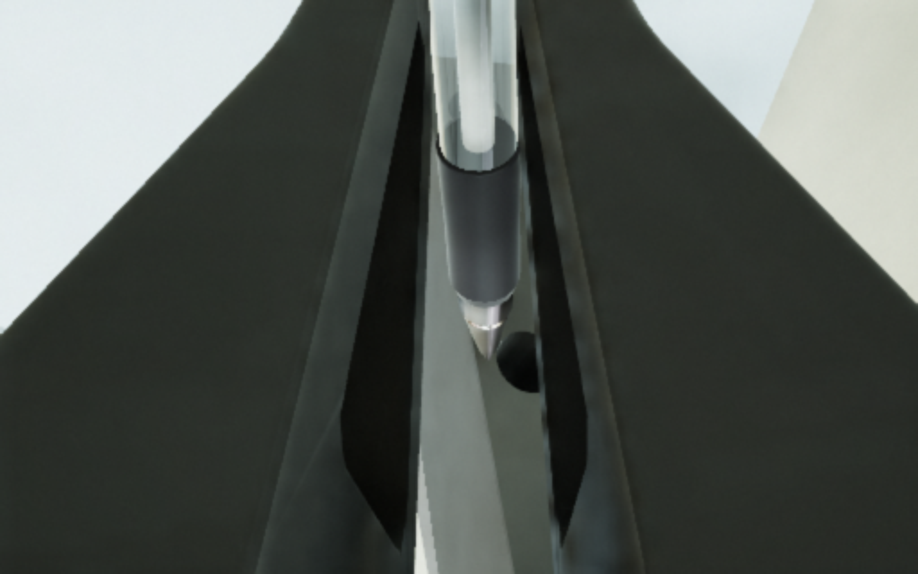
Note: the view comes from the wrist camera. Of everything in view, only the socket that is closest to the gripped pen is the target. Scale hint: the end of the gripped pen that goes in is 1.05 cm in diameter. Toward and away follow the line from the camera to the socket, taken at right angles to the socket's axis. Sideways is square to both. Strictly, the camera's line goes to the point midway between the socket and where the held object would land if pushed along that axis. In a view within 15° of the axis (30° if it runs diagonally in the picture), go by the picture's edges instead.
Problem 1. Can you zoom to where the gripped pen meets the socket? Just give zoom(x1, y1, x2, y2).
zoom(290, 110, 640, 460)
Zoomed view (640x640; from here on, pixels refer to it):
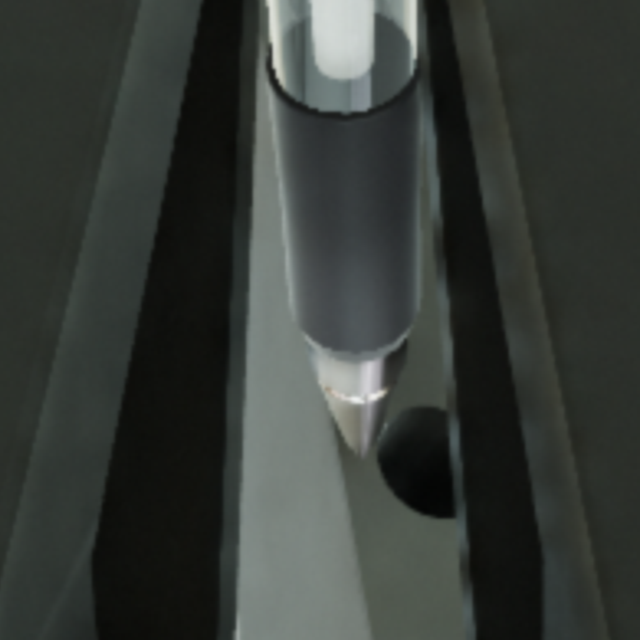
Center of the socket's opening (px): (435, 461)
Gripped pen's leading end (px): (362, 454)
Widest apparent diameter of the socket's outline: 125 px
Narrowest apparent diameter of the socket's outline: 102 px
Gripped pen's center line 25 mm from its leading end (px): (355, 299)
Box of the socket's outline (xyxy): [376, 406, 492, 518]
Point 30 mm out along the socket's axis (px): (573, 304)
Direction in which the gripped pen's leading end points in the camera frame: [0.05, 0.56, 0.82]
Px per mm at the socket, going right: 10.6
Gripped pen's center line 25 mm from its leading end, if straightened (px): (467, 323)
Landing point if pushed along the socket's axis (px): (356, 461)
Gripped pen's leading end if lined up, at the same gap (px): (440, 455)
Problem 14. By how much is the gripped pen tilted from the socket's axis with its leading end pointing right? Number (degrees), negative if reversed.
19
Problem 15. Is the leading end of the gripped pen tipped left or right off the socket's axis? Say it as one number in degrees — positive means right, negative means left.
19
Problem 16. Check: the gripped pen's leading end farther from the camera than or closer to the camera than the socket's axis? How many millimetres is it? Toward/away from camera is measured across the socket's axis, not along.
5.7 mm closer
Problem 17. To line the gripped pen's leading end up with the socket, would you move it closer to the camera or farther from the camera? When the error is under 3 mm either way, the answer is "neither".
Farther
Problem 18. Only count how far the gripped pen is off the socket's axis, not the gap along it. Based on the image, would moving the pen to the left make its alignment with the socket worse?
Yes
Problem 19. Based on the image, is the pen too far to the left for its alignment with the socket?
Yes
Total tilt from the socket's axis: 21°
